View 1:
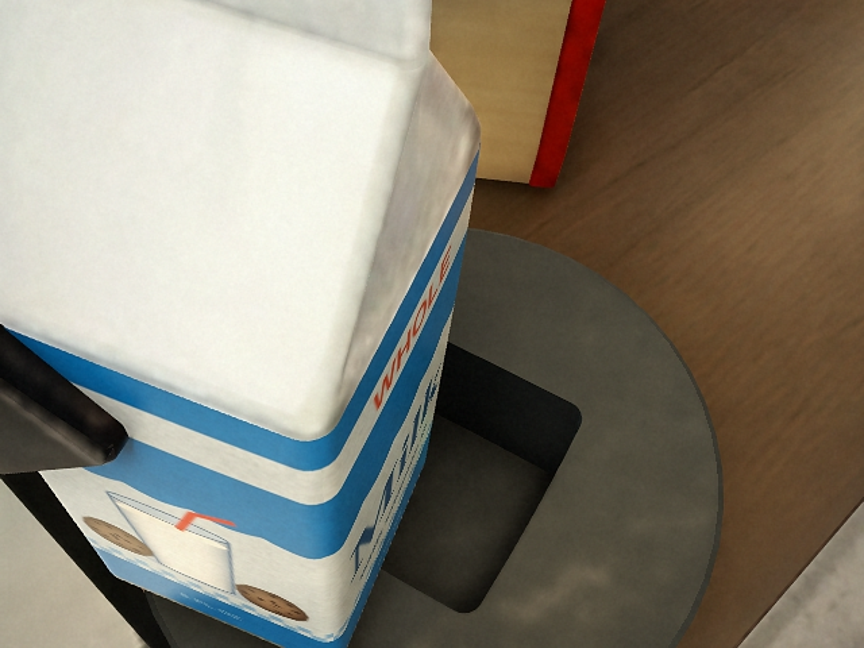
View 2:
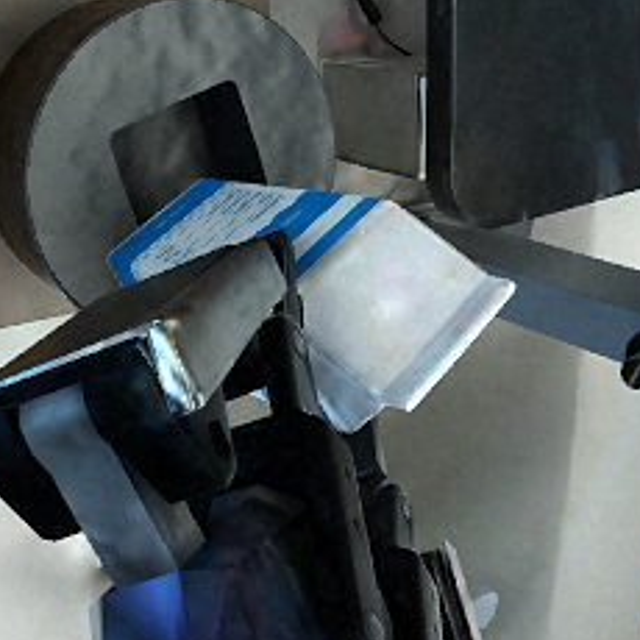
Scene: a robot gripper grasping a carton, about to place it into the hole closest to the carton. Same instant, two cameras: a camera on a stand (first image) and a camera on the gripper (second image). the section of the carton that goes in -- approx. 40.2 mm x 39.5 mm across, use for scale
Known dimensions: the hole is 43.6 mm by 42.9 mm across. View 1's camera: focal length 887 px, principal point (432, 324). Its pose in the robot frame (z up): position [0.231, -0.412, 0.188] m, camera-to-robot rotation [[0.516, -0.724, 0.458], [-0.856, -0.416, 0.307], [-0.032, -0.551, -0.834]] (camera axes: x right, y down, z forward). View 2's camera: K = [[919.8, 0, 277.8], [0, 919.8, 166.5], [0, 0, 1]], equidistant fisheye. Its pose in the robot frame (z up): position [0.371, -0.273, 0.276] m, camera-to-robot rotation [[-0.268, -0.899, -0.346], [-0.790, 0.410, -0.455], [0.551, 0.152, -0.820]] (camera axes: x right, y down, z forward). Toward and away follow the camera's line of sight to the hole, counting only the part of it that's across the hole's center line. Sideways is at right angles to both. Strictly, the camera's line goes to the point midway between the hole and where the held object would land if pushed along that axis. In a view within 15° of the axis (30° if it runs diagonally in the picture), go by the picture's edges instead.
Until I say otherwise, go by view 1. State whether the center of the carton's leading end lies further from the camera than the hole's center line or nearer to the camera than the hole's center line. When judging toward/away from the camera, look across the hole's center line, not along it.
Nearer
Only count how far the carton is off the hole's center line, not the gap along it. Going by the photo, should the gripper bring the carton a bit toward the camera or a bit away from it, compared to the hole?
A bit away from the camera, 5 mm.
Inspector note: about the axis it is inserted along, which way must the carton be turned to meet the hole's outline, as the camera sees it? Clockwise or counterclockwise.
clockwise
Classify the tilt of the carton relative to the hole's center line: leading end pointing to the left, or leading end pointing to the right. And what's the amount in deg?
Left, 6°
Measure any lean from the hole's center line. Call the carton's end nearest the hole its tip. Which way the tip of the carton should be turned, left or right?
It should be turned to the right.
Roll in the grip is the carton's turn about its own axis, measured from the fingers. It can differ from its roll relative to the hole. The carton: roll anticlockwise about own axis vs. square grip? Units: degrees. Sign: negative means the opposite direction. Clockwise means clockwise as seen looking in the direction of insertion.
-2
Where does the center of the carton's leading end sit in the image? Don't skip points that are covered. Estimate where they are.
(275, 512)
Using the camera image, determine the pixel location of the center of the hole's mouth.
(424, 450)
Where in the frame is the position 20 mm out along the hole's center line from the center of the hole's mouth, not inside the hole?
(419, 394)
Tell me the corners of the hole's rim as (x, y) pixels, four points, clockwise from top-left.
(385, 310), (591, 411), (472, 623), (250, 490)
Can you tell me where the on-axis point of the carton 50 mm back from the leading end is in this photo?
(247, 347)
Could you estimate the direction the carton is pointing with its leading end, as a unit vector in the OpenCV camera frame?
[-0.08, 0.56, 0.82]
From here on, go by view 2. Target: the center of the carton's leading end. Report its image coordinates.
(185, 267)
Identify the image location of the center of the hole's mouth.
(194, 172)
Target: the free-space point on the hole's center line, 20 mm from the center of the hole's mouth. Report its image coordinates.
(230, 184)
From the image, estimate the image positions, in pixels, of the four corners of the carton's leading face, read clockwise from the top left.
(101, 257), (202, 174), (261, 276), (169, 360)
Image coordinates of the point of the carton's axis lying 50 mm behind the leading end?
(292, 296)
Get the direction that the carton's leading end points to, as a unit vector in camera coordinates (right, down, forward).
[-0.60, -0.05, 0.80]
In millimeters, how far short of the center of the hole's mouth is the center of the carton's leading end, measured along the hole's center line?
4 mm
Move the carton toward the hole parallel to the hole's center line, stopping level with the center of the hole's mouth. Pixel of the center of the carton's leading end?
(179, 264)
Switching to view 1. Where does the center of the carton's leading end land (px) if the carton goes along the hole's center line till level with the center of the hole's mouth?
(280, 521)
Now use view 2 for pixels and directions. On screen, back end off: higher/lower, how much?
Higher, 6°
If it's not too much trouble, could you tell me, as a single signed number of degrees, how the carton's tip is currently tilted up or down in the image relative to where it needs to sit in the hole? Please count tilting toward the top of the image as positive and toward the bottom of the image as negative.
-6°
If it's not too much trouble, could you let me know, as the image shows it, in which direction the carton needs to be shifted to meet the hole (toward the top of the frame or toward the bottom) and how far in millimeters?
Toward the top of the frame, 26 mm
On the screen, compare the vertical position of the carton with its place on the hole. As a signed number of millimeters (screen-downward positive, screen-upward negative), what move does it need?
-26 mm
